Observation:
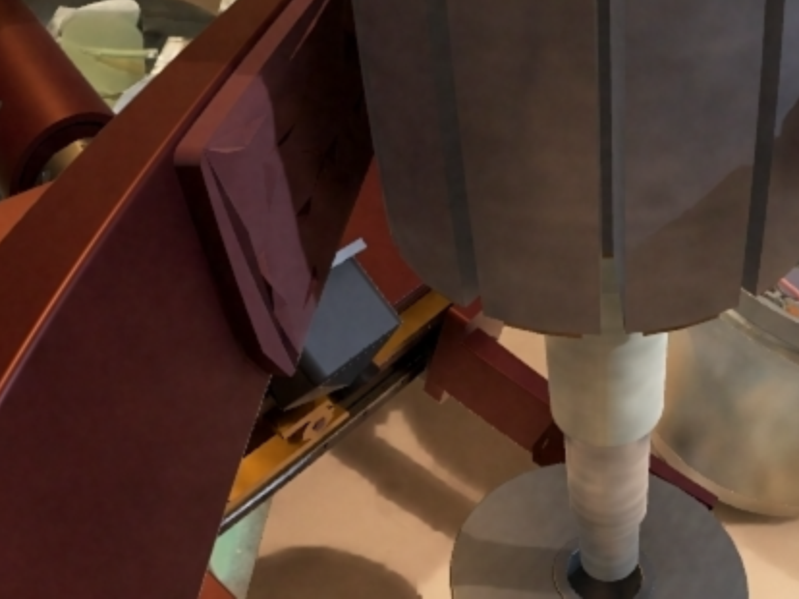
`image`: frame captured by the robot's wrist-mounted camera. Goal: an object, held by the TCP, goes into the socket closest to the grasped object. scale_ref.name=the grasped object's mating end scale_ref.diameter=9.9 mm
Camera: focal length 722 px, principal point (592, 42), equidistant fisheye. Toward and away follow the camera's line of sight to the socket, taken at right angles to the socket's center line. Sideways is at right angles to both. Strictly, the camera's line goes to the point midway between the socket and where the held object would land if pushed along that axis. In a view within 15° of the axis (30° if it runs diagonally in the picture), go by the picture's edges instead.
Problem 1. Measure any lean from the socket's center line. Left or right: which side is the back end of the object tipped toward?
Left
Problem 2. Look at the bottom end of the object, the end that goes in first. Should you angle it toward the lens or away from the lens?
toward
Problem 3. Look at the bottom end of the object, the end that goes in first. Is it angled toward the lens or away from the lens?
away
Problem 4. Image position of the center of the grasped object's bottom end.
(609, 560)
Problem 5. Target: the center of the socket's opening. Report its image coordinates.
(604, 574)
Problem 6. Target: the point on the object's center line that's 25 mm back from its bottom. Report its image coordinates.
(608, 485)
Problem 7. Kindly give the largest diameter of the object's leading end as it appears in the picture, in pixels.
57
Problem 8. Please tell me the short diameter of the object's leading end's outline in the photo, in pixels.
46
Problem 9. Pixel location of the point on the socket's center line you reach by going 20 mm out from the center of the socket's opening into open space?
(629, 521)
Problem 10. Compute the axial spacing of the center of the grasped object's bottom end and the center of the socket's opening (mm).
5.7
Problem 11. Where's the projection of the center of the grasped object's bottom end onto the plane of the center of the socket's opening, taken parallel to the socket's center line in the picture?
(602, 574)
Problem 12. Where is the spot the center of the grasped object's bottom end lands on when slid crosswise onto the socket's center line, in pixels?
(611, 560)
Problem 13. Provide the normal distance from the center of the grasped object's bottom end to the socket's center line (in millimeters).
0.3
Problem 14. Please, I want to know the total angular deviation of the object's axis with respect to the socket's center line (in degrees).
12
